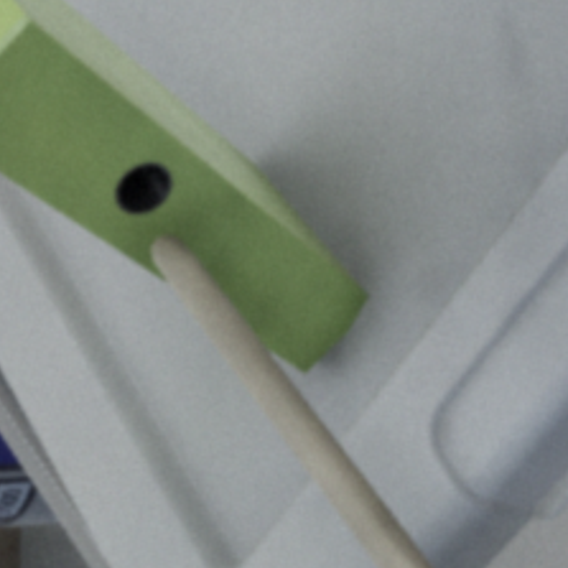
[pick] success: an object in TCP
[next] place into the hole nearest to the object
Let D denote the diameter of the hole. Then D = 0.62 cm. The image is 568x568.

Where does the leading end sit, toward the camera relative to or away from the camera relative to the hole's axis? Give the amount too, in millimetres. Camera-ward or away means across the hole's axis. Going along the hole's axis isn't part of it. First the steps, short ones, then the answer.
Leading end at [164, 245], hole at [144, 188]
Gap along the axis ≈ 1.5 mm
Pushed straight in, it lands at [157, 237]
Its miss has a component of 47.2 px away from the camera
Scale that way ≈ 6.27 px/mm
Offset = 47.2 / 6.27 = 7.5 mm
=> Away, 7.5 mm
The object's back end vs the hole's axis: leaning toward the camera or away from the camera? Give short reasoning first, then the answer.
Leading end at [164, 245]
50 mm back along its center line: [379, 532]
If it were straight, that would be at [396, 529]
The difference has a component of 7.4 px toward the camera
At about 4.53 px/mm, that's 7.4 / 4.53 = 1.6 mm
Its back end leans asin(1.6 / 50) = 2° that way, so its leading end points away from the camera
=> Toward
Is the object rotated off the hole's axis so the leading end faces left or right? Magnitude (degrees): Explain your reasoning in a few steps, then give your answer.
Leading end at [164, 245]
50 mm back along its center line: [379, 532]
If it were straight, that would be at [396, 529]
The difference has a component of 15.0 px left
At about 9.19 px/mm, that's 15.0 / 9.19 = 1.6 mm
Its back end leans asin(1.6 / 50) = 2° that way, so its leading end points right
=> Right, 2°
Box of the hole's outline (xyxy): [118, 166, 168, 211]
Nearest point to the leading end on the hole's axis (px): [150, 196]
